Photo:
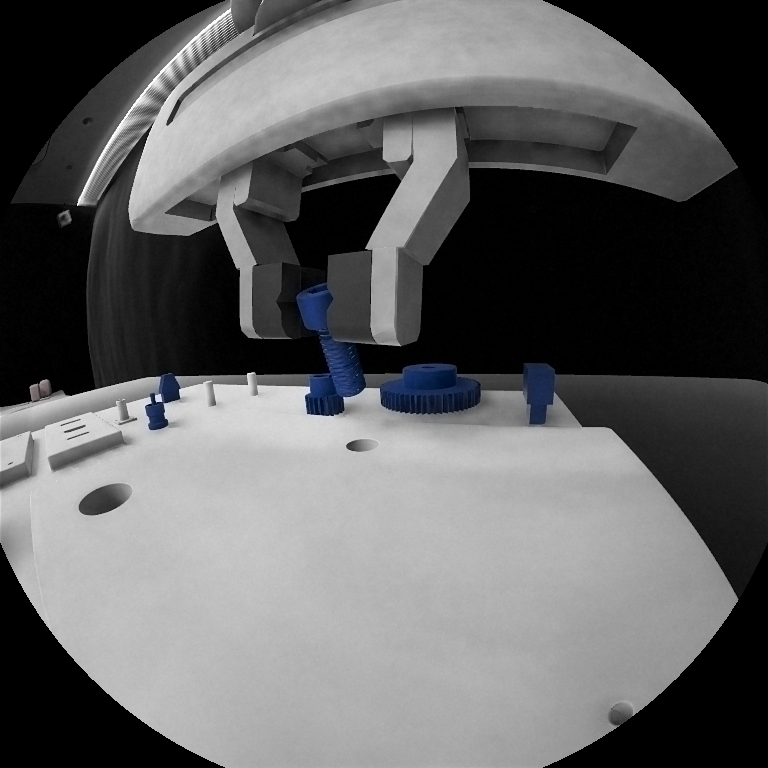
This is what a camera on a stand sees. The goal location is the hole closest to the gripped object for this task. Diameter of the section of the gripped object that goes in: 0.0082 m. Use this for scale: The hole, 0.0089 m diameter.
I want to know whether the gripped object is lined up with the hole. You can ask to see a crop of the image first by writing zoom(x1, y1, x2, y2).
zoom(220, 250, 480, 510)
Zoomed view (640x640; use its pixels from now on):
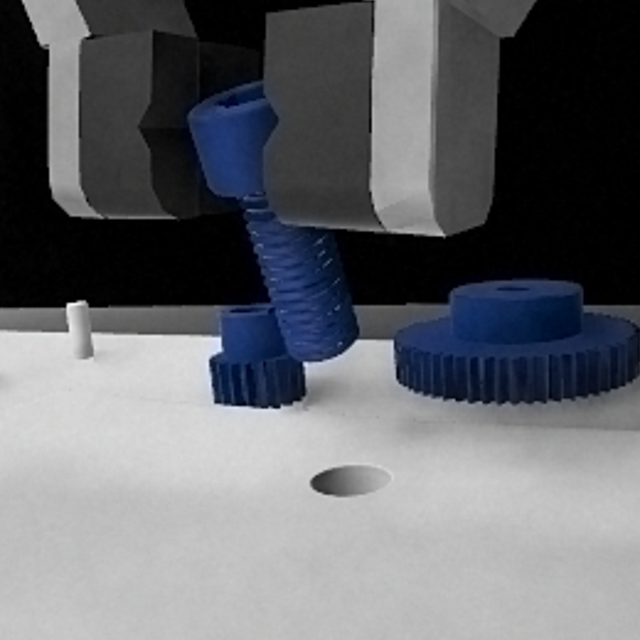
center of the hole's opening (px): (351, 478)
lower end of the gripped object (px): (323, 340)
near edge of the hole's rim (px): (353, 494)
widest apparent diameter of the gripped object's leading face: 75 px
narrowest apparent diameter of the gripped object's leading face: 39 px
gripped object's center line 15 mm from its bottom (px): (286, 216)
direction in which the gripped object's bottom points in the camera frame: [0.19, 0.83, 0.53]
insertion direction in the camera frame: [0.06, 0.98, 0.19]
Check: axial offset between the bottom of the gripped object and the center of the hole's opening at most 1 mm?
no
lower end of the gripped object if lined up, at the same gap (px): (339, 341)
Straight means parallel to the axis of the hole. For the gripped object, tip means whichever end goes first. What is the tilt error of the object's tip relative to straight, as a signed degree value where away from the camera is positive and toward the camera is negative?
+21°
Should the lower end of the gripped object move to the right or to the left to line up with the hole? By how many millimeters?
1.7 mm right
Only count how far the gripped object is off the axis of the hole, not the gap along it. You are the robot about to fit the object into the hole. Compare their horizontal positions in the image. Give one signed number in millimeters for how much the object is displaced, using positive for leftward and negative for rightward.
+1.7 mm
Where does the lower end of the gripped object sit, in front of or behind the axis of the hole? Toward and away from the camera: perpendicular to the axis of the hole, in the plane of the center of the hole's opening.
behind
